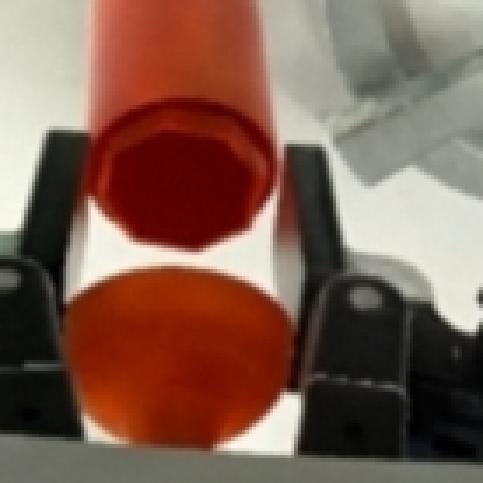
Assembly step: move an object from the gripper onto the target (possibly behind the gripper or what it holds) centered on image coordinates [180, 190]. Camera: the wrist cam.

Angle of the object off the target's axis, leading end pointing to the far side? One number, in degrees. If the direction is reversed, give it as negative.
-4.3
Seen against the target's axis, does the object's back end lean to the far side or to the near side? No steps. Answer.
Far side
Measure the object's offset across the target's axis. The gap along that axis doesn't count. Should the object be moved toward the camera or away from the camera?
away from the camera
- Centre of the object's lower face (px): [175, 344]
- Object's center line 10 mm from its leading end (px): [172, 399]
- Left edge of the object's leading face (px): [52, 336]
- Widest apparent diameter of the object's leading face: 245 px
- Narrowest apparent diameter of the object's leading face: 152 px
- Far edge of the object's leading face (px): [170, 415]
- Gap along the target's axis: 41.9 mm
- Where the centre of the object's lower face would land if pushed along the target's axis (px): [186, 162]
